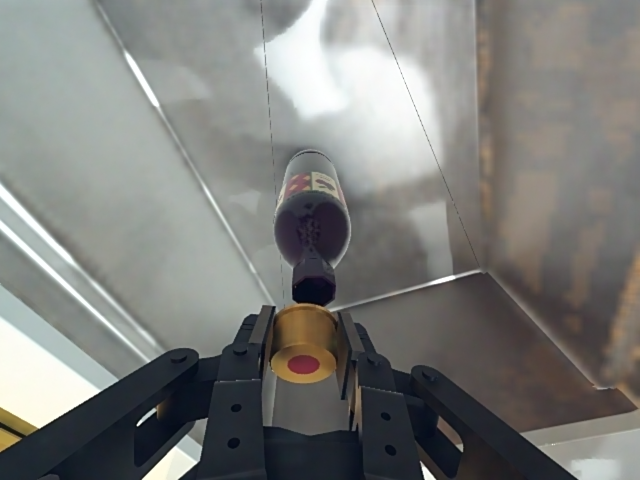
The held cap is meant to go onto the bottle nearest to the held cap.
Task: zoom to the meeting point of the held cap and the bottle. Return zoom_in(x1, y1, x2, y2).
zoom_in(250, 270, 390, 410)
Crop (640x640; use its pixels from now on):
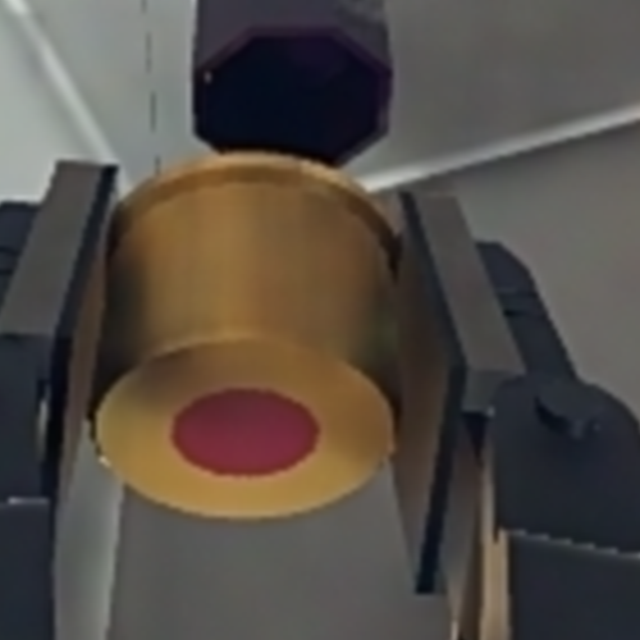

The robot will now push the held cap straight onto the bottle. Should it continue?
Not yet. Move the held cap 4.8 mm to the right and 2.7 mm nearer to the camera. Then push it straight on.

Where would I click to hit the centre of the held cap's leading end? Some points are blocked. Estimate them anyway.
(250, 263)

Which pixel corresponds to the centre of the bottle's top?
(292, 103)

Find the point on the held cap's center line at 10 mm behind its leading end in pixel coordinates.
(248, 343)

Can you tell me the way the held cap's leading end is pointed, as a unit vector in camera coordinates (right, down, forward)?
[-0.02, -0.53, 0.85]

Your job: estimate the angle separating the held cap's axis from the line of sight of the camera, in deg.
50 degrees

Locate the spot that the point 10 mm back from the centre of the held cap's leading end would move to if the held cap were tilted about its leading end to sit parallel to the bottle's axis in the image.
(249, 341)
